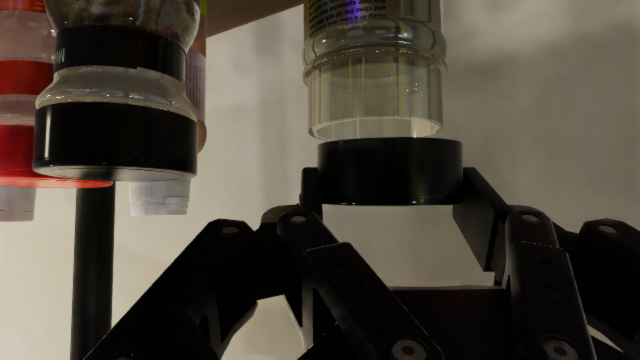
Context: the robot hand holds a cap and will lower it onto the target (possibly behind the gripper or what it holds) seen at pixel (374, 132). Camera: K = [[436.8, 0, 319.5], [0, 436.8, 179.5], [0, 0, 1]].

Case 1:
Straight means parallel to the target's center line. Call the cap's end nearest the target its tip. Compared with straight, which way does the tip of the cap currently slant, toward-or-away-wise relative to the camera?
Toward the camera
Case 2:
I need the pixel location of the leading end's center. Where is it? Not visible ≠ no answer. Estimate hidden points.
(387, 145)
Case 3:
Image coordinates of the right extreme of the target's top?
(439, 129)
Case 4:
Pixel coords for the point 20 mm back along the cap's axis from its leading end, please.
(388, 197)
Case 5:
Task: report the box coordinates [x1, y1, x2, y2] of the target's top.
[311, 116, 439, 143]
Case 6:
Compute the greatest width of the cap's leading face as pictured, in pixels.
146 px
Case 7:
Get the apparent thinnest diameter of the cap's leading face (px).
14 px
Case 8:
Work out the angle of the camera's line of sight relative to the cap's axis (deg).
85°
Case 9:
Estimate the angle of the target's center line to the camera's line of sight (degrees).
78°
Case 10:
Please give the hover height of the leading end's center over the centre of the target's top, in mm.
5 mm
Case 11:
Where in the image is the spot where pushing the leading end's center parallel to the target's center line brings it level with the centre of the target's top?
(387, 131)
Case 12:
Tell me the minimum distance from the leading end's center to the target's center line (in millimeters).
5 mm
